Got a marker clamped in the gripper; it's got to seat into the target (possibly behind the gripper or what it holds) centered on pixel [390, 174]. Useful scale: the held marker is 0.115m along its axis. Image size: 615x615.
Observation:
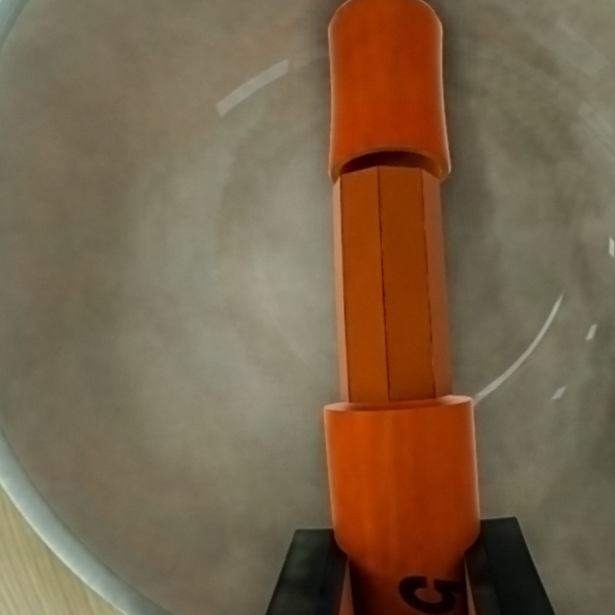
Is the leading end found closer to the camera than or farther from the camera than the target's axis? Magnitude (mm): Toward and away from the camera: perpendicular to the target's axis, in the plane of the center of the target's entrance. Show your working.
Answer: Leading end at [385, 183], target at [390, 174]
Gap along the axis ≈ 5.3 mm
Pushed straight in, it lands at [384, 146]
Its miss has a component of 28.2 px closer to the camera
Scale that way ≈ 3.27 px/mm
Offset = 28.2 / 3.27 = 8.6 mm
Answer: closer, 8.6 mm

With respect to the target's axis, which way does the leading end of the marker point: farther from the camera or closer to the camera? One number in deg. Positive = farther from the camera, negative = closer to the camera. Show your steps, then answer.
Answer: If it were straight, the marker would be seen about 66° from end-on
It's seen about 71° from end-on
Its back end leans 71 - 66 = 5° farther from the camera, so its leading end points closer to the camera
Answer: -5

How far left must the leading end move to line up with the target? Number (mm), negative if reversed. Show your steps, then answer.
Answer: Leading end at [385, 183], target at [390, 174]
Gap along the axis ≈ 5.3 mm
Pushed straight in, it lands at [384, 146]
Its miss has a component of 4.7 px left
Scale that way ≈ 7.31 px/mm
Offset = 4.7 / 7.31 = 0.6 mm
Answer: -0.6
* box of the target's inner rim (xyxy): [338, 151, 441, 195]
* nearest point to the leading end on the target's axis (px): [391, 209]
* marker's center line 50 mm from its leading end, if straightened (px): [408, 595]
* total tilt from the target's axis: 6°
